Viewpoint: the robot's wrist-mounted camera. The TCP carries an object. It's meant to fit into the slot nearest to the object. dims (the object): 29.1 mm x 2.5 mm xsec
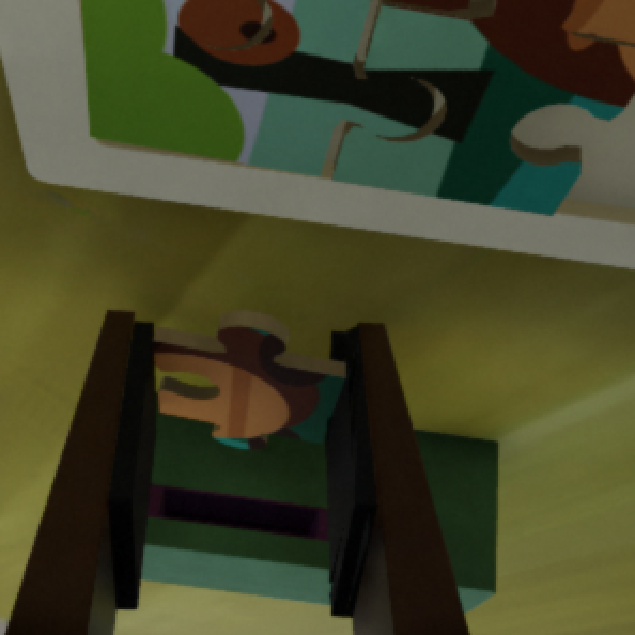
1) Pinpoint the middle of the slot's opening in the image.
(239, 512)
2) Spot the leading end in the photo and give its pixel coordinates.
(239, 441)
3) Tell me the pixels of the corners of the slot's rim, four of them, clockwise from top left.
(163, 488), (319, 509), (316, 536), (158, 515)
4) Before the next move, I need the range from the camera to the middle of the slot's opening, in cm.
19.3 cm
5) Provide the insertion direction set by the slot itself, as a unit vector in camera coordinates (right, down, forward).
[-0.10, 0.39, 0.91]
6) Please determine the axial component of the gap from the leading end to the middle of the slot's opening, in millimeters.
20.7
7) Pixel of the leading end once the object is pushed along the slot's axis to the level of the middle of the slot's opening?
(233, 477)
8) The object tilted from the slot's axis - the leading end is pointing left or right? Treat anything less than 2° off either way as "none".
none
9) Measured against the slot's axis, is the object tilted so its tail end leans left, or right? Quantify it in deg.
1° left
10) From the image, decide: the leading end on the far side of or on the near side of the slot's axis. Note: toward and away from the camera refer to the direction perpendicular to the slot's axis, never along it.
Far side
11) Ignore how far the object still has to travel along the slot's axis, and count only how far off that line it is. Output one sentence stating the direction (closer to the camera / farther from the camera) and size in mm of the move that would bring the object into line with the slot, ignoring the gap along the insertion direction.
Move it 7.2 mm closer to the camera.
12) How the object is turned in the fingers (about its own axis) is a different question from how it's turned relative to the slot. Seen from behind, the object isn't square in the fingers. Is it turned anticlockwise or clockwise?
clockwise
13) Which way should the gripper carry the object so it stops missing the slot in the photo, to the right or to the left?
It should carry it to the right.
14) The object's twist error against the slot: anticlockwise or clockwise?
The twist error is clockwise.
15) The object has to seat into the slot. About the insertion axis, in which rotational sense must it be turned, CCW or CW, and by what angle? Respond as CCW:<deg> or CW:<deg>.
CCW:4
